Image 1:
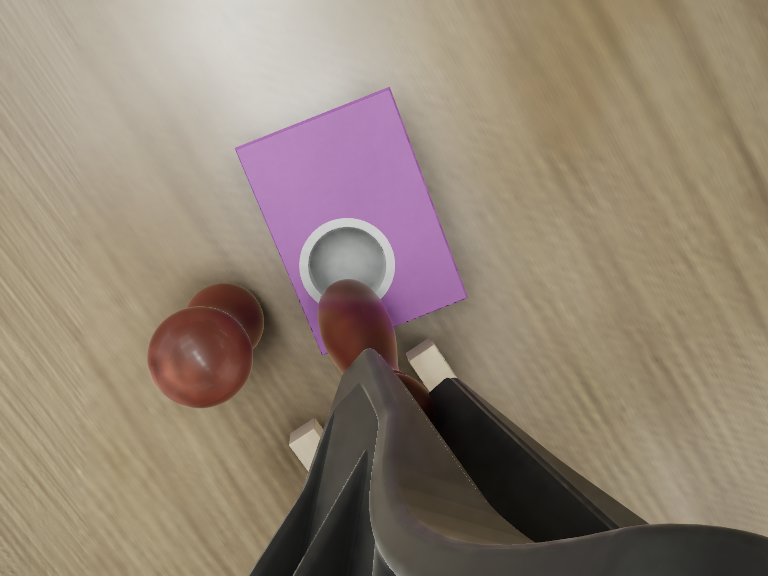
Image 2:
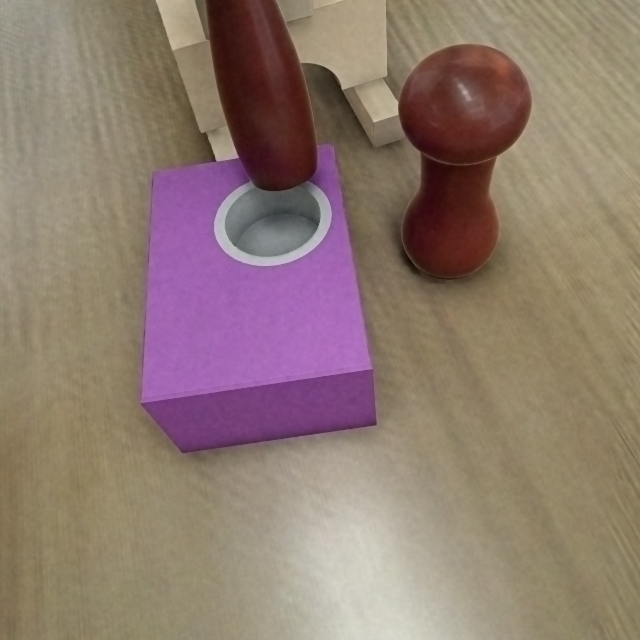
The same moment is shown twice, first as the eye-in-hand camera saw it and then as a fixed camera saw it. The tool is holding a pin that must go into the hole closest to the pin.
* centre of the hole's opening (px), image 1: (347, 265)
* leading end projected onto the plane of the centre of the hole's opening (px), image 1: (346, 302)
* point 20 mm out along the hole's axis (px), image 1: (348, 277)
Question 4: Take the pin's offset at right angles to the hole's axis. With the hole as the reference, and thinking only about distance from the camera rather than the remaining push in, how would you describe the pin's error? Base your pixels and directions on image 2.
Further from the camera than the target
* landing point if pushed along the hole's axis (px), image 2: (286, 185)
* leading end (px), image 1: (347, 305)
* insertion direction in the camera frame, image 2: [0.11, 0.53, 0.84]
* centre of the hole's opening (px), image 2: (272, 218)
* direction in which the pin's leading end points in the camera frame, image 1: [-0.19, -0.33, 0.92]
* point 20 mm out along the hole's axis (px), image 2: (255, 153)
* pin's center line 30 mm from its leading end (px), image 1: (363, 348)
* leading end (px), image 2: (283, 171)
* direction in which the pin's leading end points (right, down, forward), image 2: [0.18, 0.67, 0.72]
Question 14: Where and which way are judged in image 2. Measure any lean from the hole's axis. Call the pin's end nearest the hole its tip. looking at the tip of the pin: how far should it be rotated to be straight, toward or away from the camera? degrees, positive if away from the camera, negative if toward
+11°
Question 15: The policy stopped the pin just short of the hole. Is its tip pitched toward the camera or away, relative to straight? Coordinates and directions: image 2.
Its tip is pitched toward the camera.
